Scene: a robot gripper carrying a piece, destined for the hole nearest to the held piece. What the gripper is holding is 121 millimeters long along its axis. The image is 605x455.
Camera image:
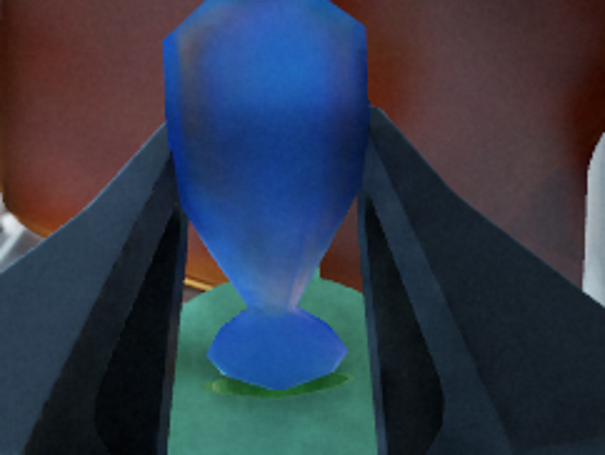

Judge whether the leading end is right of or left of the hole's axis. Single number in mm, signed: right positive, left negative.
0.2

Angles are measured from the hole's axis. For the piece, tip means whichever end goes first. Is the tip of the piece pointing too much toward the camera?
No

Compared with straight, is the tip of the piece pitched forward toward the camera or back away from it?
The tip is pitched back away from the camera.

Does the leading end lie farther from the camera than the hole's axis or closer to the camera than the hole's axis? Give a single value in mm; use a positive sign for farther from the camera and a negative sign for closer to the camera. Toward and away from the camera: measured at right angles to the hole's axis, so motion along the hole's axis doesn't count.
-3.8

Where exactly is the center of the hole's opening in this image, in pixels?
(278, 384)

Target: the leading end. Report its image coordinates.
(278, 384)

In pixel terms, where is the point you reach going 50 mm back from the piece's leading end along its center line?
(275, 292)

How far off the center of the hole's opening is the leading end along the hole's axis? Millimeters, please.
6.7 mm

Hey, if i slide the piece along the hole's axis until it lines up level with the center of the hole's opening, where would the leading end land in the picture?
(279, 396)
